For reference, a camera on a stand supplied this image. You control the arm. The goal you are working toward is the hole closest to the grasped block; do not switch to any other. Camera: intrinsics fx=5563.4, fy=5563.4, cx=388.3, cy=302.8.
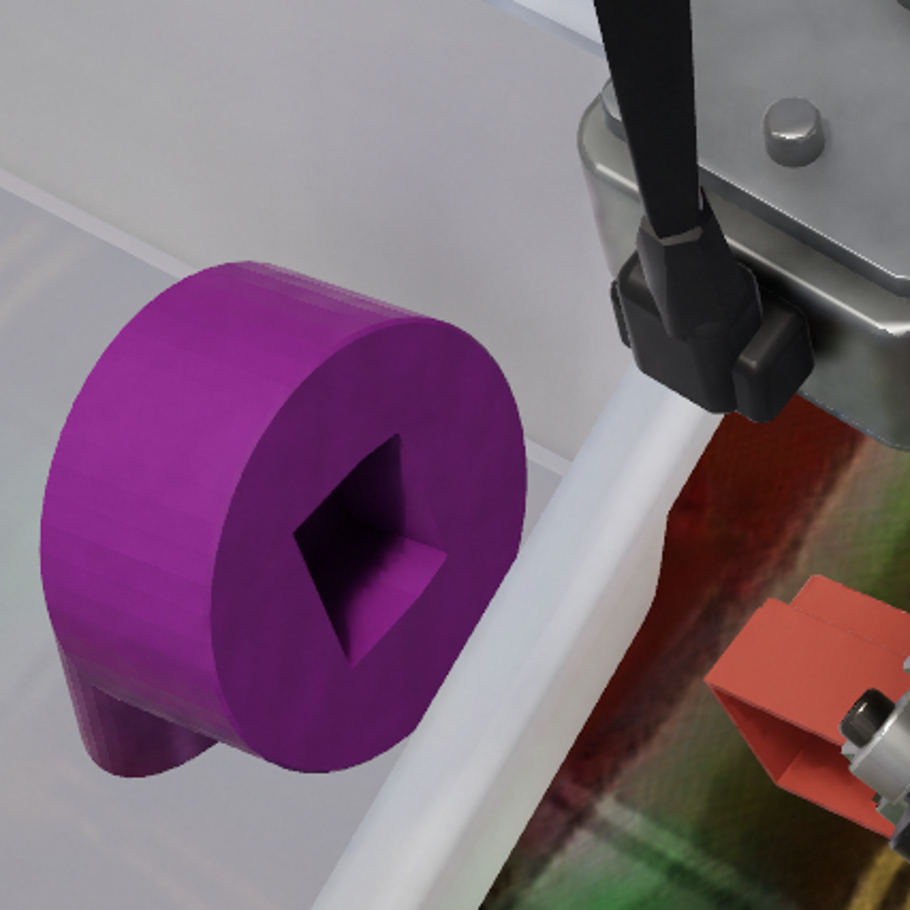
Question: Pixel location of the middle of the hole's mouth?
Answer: x=373, y=547
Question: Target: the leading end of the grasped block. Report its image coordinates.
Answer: x=785, y=673
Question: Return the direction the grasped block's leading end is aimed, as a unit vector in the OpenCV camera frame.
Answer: [-0.68, -0.29, 0.68]
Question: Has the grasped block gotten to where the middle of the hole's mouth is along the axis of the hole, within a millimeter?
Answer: No
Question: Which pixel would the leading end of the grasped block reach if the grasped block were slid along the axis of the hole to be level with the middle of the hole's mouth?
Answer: x=388, y=525
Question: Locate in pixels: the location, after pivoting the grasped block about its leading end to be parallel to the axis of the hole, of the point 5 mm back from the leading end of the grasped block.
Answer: x=818, y=685
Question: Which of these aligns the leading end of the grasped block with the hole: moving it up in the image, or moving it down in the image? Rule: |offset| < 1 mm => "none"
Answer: Down
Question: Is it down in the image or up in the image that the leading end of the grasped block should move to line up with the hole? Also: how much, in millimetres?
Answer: Down, 3.3 mm
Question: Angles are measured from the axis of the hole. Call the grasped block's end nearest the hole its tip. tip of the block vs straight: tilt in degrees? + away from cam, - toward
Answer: +3°
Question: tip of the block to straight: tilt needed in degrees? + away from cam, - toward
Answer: -3°
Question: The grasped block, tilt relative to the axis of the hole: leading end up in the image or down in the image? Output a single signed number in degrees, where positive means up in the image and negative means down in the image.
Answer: 3
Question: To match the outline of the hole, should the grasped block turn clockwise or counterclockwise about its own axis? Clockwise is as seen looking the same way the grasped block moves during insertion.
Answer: Clockwise
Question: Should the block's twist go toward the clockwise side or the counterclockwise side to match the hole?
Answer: clockwise
